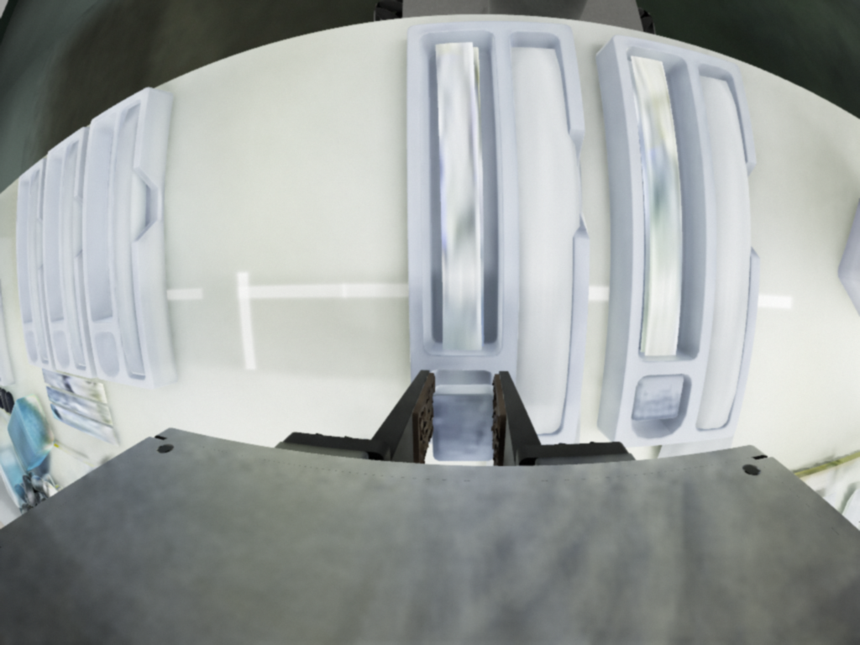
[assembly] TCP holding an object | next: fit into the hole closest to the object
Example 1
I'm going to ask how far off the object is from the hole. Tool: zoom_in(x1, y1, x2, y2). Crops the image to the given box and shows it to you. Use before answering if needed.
zoom_in(380, 300, 540, 460)
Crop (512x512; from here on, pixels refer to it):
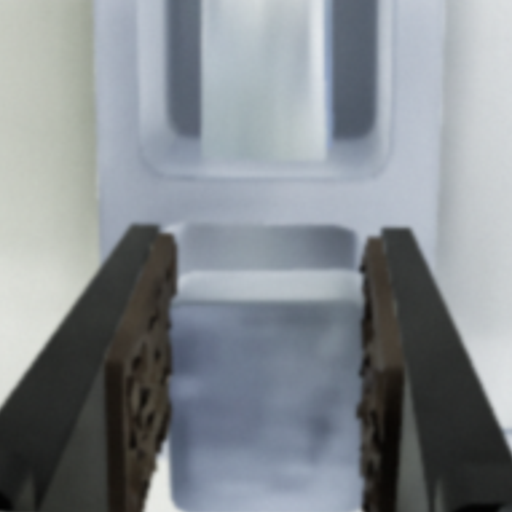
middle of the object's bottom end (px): (272, 370)
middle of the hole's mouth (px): (261, 327)
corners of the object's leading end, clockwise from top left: (176, 269), (364, 266), (363, 466), (183, 466)
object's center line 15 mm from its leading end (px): (267, 408)
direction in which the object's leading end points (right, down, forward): [0.13, -0.10, 0.99]
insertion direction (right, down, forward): [0.14, -0.18, 0.97]
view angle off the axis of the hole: 23 degrees
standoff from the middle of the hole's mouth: 22.4 mm
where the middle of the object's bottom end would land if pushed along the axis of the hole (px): (278, 315)
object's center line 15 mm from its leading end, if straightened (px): (266, 416)
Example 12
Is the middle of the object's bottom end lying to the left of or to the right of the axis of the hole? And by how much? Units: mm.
right, 2.6 mm
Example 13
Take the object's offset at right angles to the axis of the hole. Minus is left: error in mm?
2.6 mm
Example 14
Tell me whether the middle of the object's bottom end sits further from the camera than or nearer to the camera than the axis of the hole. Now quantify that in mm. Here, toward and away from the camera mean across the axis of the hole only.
nearer, 2.7 mm
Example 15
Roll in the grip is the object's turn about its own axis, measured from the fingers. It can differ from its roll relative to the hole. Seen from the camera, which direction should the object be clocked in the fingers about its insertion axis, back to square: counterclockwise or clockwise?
clockwise
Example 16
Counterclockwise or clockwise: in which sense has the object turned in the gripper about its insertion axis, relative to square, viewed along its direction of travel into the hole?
Counterclockwise
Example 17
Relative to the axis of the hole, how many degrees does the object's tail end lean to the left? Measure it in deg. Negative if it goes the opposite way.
0
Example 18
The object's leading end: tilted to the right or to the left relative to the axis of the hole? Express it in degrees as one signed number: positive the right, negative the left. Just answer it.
0
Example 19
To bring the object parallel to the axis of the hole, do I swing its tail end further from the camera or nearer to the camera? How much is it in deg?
further, 4 degrees
